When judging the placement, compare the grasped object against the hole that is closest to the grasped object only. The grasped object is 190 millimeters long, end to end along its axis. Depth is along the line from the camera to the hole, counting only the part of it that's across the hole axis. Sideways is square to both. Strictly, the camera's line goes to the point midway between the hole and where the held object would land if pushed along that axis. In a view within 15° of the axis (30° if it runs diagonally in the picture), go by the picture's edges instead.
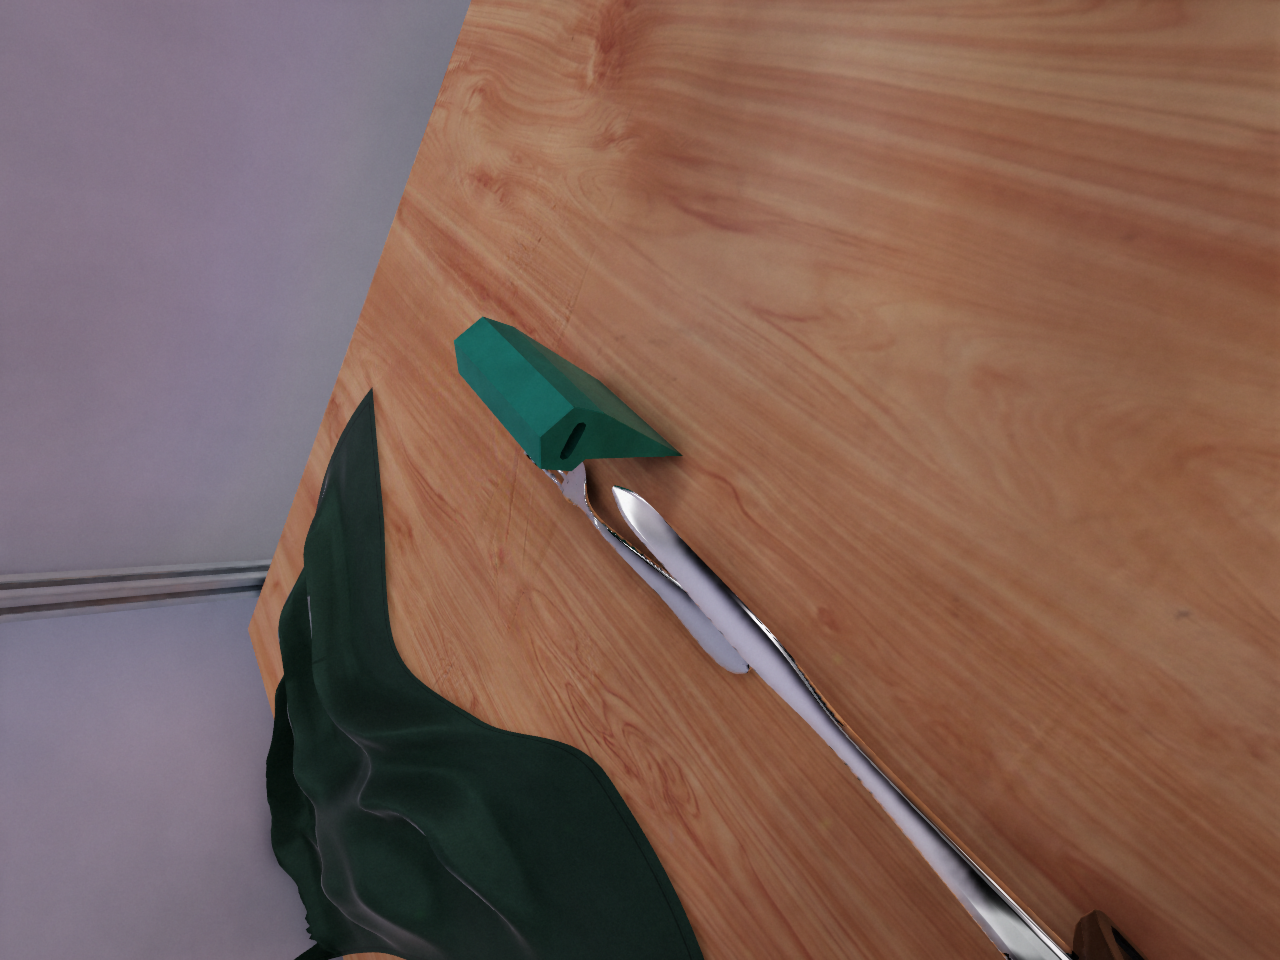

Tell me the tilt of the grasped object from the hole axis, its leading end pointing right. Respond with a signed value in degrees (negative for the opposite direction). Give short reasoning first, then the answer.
Leading end at (613, 487)
50 mm back along its center line: (712, 597)
If it were straight, that would be at (714, 595)
The difference has a component of 3.3 px left
At about 3.5 px/mm, that's 3.3 / 3.5 = 0.9 mm
Its back end leans asin(0.9 / 50) = 1° that way, so its leading end points right
Answer: 1
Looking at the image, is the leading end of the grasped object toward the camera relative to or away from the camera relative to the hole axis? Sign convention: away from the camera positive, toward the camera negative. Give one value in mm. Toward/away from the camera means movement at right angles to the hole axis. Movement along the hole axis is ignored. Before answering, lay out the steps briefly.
Leading end at (613, 487), hole at (572, 441)
Gap along the axis ≈ 14.3 mm
Pushed straight in, it lands at (590, 462)
Its miss has a component of 27.2 px away from the camera
Scale that way ≈ 1.82 px/mm
Offset = 27.2 / 1.82 = 14.9 mm
Answer: 14.9
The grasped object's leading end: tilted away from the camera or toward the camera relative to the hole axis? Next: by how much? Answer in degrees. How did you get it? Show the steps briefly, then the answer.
If it were straight, the grasped object would be seen about 58° from end-on
It's seen about 58° from end-on
Its back end leans 58 - 58 = 0°
Answer: 0°
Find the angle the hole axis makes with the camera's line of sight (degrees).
51
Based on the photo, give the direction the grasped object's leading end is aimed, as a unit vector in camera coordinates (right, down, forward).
[-0.59, -0.62, 0.51]
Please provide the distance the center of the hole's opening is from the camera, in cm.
16.9 cm
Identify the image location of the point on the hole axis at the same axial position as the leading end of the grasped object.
(597, 467)
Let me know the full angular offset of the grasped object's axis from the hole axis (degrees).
1
